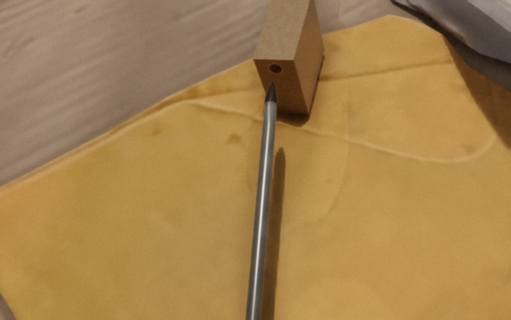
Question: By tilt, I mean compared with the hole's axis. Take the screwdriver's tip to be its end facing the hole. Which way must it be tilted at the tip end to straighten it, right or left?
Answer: right

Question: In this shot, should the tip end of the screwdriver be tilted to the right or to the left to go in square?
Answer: It should be tilted to the right.

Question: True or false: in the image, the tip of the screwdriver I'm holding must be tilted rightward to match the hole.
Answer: True

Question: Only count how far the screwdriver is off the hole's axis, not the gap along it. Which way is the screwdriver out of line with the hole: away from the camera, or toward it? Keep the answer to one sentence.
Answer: It is out of line toward the camera.

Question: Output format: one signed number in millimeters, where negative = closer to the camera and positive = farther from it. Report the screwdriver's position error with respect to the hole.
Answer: -7

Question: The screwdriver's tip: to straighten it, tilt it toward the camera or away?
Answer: Away, by 4°.
